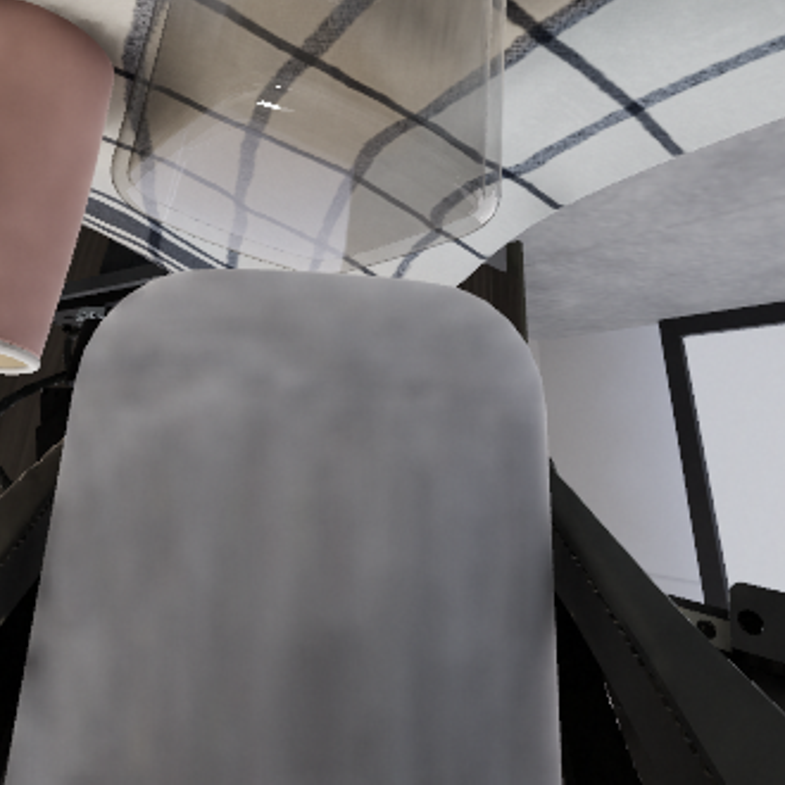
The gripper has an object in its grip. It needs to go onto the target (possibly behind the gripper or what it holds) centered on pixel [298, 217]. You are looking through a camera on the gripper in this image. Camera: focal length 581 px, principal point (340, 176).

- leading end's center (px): (320, 277)
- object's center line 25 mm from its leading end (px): (309, 449)
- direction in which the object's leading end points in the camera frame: [0.06, -0.97, 0.21]
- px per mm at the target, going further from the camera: 2.4
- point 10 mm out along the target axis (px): (290, 272)
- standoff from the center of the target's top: 12 mm
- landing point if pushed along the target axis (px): (328, 207)
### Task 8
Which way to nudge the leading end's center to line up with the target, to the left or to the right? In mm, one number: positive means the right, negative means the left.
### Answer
-5
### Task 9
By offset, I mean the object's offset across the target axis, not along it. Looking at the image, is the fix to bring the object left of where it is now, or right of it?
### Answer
The fix is to bring it left.
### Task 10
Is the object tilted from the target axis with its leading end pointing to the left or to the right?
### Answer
left
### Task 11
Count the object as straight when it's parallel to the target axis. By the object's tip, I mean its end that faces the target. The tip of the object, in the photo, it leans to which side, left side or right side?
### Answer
left
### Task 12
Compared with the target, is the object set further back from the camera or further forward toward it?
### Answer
Further forward
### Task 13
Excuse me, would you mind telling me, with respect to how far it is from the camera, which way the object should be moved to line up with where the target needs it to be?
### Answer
Farther from the camera
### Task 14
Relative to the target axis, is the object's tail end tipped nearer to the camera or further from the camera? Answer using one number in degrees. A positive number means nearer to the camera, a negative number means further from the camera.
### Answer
-16
